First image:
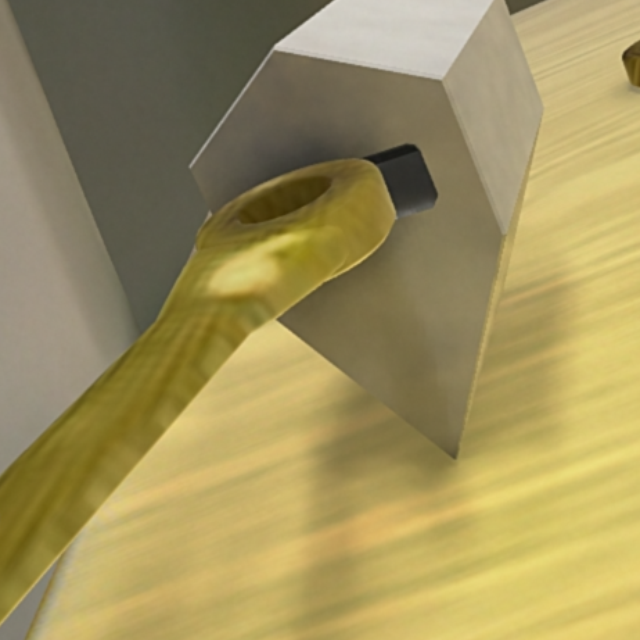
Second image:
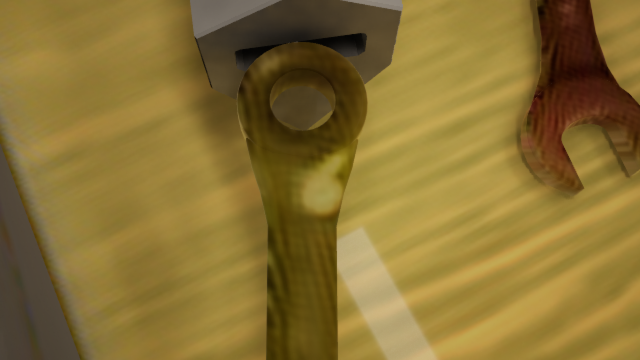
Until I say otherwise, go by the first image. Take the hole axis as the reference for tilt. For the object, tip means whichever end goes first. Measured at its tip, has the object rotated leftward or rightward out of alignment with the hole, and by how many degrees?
Rightward, 7°

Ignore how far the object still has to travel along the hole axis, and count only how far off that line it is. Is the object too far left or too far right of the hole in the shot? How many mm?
Left, 0.8 mm

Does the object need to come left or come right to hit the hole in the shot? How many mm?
Right, 0.8 mm

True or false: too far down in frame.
False

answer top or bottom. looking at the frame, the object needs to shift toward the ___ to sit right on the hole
bottom

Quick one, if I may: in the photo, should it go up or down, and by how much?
Down, 2.1 mm

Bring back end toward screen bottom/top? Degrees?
Toward screen top, 4°

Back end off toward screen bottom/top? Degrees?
Toward screen bottom, 4°

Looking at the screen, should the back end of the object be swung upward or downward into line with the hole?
upward

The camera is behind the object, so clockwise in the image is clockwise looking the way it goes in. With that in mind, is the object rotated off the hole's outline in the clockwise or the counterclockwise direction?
It's rotated off in the clockwise direction.

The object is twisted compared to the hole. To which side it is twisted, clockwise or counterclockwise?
Clockwise

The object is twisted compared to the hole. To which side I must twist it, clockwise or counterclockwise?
Counterclockwise
